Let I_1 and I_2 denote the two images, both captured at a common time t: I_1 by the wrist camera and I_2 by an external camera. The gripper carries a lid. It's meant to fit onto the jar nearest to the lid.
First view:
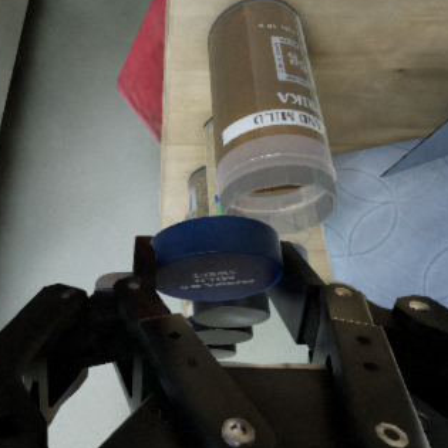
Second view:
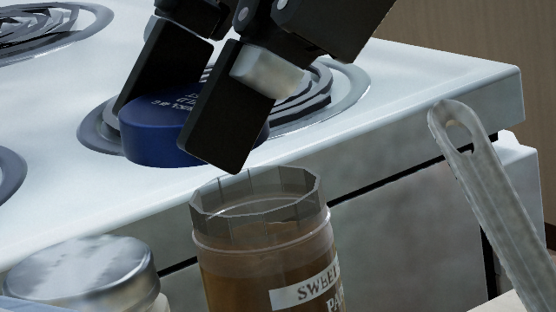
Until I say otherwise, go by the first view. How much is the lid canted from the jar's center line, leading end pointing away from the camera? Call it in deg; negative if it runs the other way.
1
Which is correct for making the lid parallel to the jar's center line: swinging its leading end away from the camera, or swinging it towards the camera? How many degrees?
towards, 1°
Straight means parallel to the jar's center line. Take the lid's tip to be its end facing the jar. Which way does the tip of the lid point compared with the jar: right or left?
Left
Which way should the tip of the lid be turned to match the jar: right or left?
Right
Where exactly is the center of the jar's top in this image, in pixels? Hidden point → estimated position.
(278, 212)
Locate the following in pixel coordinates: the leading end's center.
(212, 247)
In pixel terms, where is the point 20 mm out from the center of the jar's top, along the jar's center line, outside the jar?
(286, 261)
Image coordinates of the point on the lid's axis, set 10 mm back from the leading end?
(214, 271)
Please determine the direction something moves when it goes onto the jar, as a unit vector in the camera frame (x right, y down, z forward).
[0.02, -0.87, 0.49]
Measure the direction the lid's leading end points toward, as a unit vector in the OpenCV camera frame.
[0.00, -0.85, 0.52]
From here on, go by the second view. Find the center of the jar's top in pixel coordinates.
(254, 189)
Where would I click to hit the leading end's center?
(196, 141)
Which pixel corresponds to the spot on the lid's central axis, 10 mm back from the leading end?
(192, 112)
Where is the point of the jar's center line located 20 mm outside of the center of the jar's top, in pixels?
(243, 130)
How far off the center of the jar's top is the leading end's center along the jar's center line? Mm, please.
13 mm
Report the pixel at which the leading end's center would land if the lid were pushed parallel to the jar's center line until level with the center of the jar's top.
(203, 176)
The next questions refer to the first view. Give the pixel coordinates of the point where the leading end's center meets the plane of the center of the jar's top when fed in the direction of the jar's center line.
(210, 217)
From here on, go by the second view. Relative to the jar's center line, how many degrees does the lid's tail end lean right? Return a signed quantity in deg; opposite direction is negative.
2
